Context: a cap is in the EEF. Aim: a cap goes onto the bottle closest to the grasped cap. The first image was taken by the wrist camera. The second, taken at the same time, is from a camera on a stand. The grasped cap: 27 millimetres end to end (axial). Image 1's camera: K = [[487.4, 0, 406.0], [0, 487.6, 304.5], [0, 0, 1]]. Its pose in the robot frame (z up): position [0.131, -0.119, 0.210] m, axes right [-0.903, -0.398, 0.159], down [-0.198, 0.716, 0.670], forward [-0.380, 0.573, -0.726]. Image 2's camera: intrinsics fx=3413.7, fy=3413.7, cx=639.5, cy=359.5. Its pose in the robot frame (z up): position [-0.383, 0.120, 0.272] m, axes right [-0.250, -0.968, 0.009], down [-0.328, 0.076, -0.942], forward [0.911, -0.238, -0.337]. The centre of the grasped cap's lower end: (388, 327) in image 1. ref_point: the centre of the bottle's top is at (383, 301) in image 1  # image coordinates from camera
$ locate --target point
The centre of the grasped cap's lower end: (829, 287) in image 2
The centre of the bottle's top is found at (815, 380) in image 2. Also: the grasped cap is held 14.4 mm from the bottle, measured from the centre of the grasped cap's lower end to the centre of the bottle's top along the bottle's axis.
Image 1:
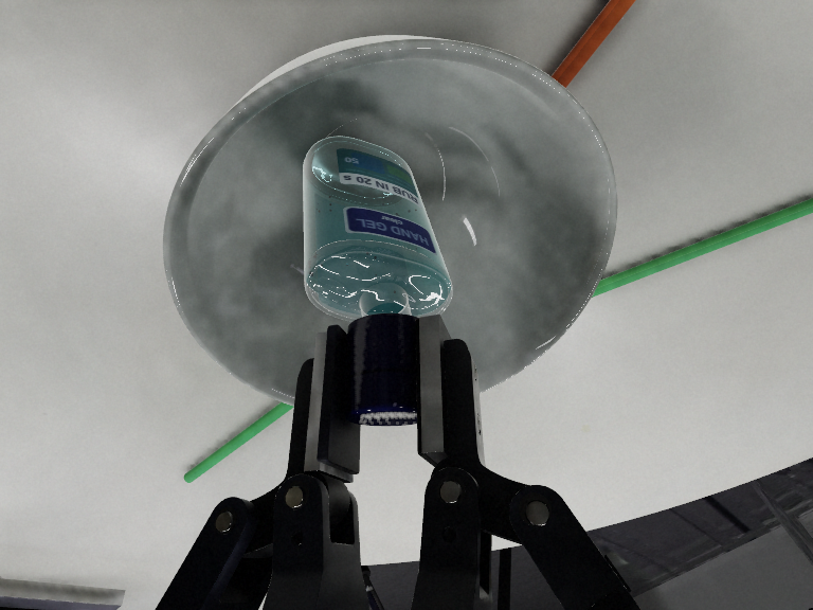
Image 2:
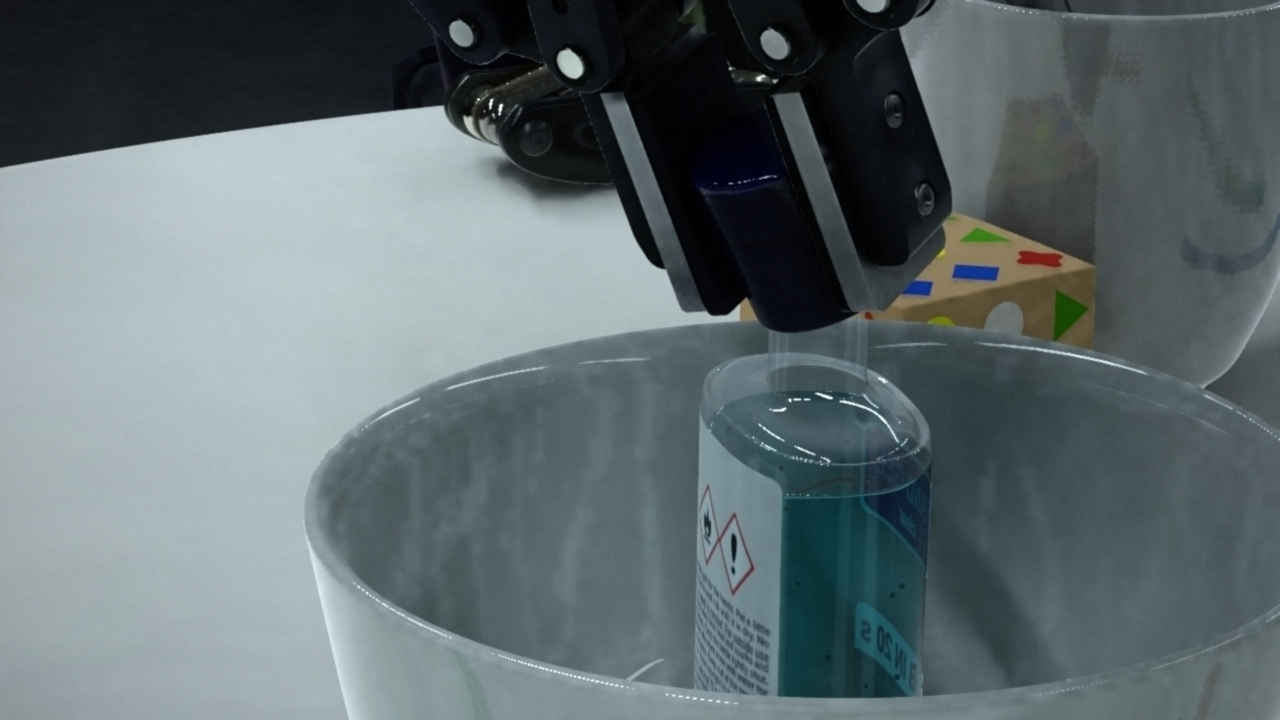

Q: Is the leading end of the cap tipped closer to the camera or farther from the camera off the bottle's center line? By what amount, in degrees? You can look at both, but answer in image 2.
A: Farther, 12°

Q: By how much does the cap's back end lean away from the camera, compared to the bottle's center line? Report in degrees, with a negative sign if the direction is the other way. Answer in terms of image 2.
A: -12

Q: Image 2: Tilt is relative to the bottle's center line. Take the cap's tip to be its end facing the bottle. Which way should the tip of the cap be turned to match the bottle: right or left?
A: Left

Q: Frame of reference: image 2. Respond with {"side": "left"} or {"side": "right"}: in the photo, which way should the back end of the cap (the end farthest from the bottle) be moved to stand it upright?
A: {"side": "right"}

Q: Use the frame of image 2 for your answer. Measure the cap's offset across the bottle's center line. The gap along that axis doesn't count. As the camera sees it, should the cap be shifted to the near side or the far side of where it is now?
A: the near side

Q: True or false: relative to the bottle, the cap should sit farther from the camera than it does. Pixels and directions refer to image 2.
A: False
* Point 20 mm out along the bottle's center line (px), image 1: (391, 347)
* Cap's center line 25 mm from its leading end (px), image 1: (389, 413)
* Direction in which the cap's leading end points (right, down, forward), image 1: [-0.02, -0.92, 0.39]
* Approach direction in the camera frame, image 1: [-0.16, -0.67, 0.73]
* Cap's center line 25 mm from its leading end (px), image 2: (767, 149)
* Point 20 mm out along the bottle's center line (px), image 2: (819, 254)
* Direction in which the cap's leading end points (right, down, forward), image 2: [0.39, 0.80, 0.46]
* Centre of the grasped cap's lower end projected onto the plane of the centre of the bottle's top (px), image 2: (827, 377)
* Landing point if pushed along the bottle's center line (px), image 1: (382, 295)

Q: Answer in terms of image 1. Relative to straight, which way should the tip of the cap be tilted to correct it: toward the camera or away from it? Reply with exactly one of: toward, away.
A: away

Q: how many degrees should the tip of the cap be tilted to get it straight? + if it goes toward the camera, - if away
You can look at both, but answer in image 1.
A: -24°

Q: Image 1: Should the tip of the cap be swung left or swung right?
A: It should be swung left.

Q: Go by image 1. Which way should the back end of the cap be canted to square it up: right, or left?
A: It should be canted right.
